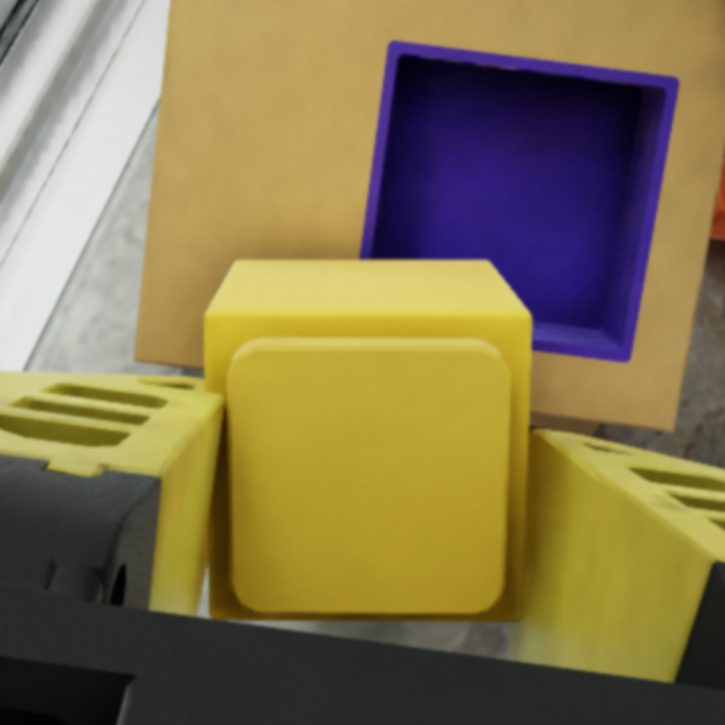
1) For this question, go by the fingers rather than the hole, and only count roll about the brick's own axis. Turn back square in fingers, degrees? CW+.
+8°

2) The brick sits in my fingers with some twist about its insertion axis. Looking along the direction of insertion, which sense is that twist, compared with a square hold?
Counterclockwise

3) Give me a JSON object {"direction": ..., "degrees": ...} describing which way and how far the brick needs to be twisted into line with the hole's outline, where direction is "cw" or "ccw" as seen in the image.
{"direction": "cw", "degrees": 7}

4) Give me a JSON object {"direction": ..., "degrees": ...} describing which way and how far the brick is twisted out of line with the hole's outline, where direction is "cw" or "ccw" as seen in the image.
{"direction": "ccw", "degrees": 7}

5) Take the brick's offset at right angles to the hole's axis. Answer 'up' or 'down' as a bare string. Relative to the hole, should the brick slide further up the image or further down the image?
up

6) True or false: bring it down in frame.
False

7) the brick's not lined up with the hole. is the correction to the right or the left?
to the right

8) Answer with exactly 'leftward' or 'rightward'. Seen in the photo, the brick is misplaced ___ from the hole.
leftward

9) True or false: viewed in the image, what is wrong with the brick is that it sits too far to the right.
False
